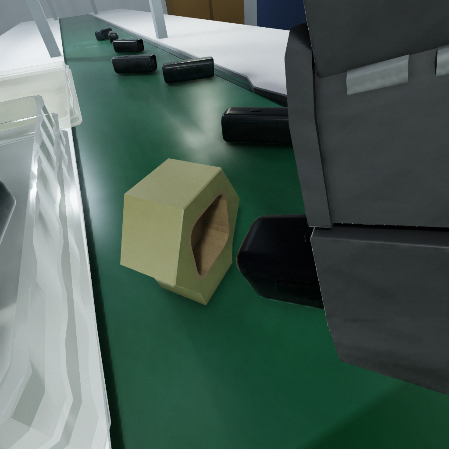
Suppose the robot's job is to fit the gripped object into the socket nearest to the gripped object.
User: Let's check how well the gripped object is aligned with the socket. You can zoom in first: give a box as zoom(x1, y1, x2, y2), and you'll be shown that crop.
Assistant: zoom(130, 150, 350, 370)
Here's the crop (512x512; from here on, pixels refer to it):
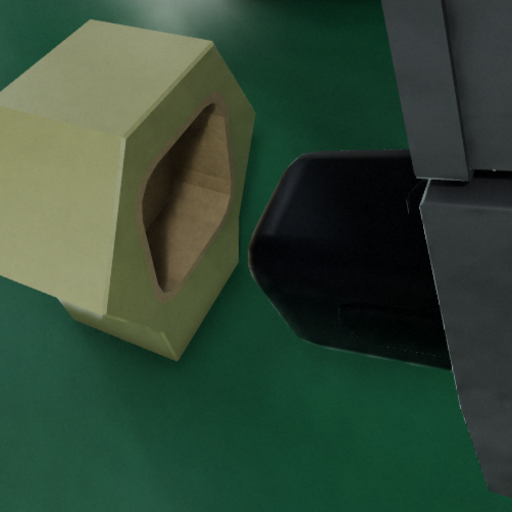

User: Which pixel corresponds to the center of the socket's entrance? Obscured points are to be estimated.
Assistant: (192, 198)

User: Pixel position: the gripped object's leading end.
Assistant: (292, 246)

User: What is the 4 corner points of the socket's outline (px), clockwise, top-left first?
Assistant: (220, 88), (233, 203), (163, 307), (135, 190)

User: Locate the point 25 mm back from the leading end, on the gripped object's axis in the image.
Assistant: (409, 255)

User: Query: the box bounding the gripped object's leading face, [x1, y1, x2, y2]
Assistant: [232, 148, 338, 342]

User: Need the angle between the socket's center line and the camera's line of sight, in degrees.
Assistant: 65 deg

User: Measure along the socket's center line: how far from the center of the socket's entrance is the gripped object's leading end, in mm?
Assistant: 25.6 mm

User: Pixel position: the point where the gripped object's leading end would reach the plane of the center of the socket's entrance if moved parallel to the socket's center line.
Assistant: (183, 213)

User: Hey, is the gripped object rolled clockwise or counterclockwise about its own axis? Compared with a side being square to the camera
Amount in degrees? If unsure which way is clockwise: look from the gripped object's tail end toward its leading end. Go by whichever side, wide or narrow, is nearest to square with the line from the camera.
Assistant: Clockwise, 35 deg

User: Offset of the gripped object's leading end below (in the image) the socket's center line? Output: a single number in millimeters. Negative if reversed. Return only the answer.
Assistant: +3.8

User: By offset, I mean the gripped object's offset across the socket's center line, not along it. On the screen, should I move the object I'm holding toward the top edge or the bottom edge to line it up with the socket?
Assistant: top

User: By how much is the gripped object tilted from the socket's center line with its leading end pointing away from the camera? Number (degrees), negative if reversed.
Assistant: +17

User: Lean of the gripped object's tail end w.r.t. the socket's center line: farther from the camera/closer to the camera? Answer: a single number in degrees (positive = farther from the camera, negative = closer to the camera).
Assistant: -17

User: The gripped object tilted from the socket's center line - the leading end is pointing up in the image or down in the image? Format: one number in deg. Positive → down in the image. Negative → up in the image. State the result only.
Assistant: +11

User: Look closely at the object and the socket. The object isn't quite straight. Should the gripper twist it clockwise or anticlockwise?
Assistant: clockwise

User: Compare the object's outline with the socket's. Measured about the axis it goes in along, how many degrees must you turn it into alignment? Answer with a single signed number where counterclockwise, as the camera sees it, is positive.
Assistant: -10 degrees

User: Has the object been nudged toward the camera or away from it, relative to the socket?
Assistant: Toward it

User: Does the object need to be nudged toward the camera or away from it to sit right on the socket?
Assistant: Away from it
